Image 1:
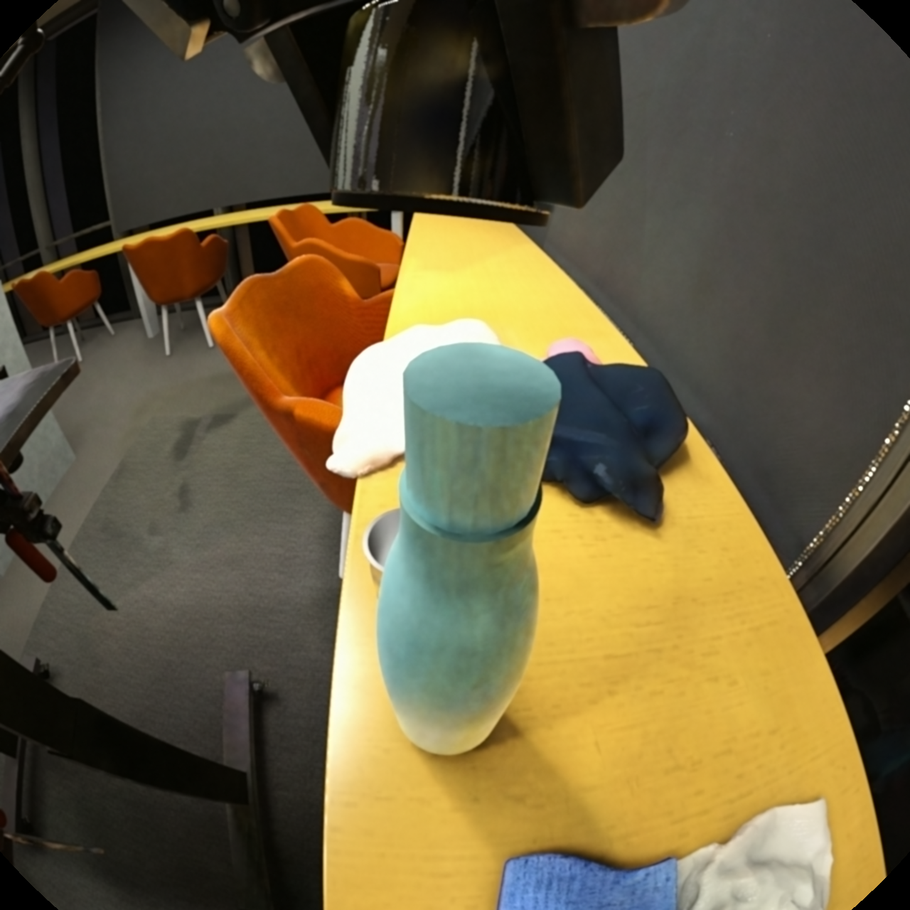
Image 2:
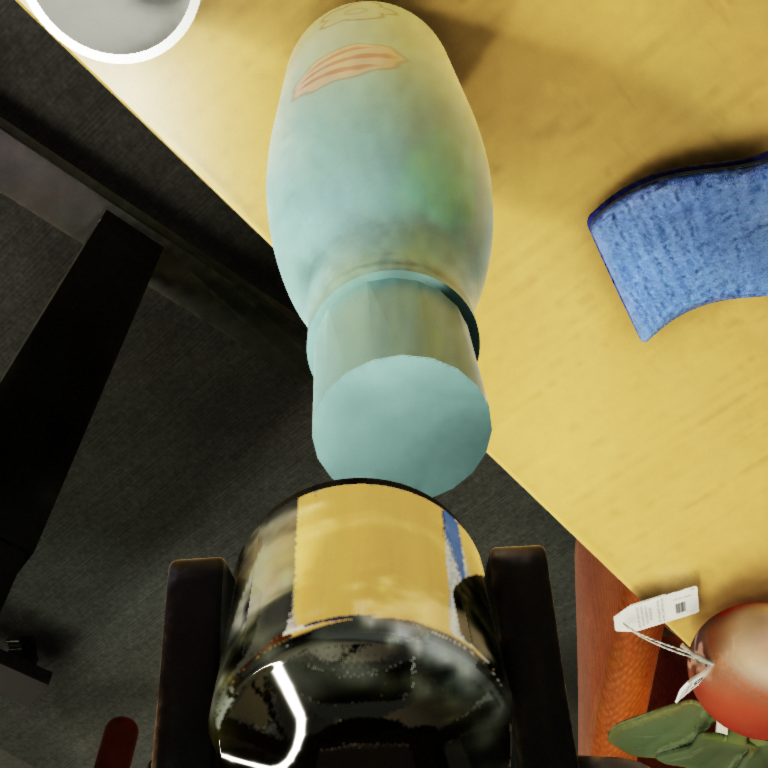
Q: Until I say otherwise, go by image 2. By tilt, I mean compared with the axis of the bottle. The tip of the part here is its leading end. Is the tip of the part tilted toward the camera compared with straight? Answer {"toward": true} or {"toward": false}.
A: {"toward": false}
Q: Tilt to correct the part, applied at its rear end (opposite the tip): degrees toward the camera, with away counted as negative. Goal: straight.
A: -6°
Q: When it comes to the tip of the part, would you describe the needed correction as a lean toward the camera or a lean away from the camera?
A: Toward
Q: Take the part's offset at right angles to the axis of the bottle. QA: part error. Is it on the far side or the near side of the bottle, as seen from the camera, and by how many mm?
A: Far side, 4.4 mm
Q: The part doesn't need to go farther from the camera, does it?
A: No, it doesn't.
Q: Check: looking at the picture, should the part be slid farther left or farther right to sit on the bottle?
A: Farther right
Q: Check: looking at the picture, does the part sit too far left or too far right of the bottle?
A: Too far left
